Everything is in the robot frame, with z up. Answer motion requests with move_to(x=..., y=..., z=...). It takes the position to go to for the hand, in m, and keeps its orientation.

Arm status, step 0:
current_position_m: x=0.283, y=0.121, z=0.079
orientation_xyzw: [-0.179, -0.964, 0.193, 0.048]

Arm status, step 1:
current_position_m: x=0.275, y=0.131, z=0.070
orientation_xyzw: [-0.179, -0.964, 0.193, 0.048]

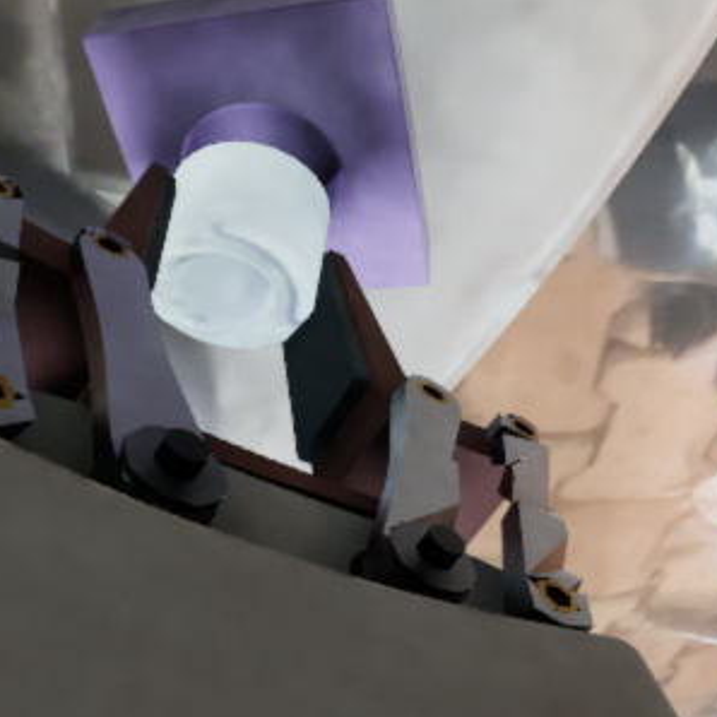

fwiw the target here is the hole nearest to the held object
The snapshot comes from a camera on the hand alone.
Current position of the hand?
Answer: x=0.275, y=0.131, z=0.070

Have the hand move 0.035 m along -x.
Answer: move_to(x=0.240, y=0.131, z=0.070)

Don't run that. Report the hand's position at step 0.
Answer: x=0.283, y=0.121, z=0.079
